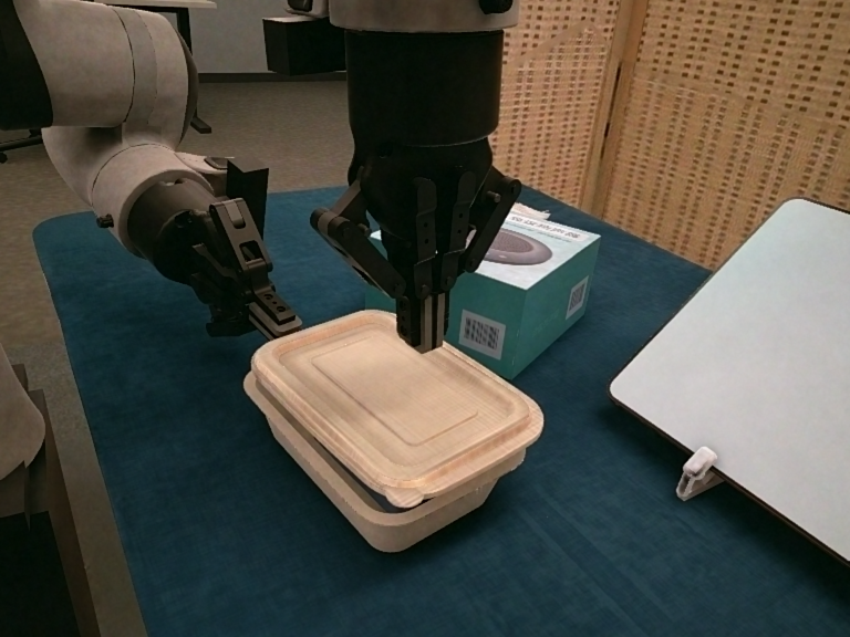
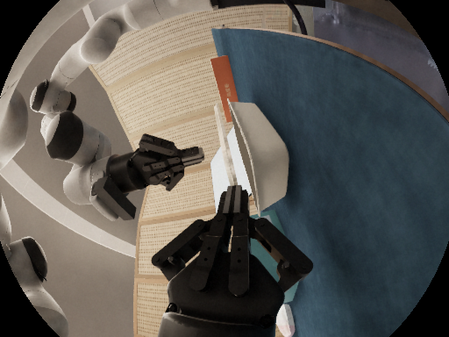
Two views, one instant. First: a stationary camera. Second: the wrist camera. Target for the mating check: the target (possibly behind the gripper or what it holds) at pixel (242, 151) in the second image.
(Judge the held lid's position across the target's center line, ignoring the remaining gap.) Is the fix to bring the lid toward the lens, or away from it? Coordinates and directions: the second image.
Toward the lens, 7.2 mm.
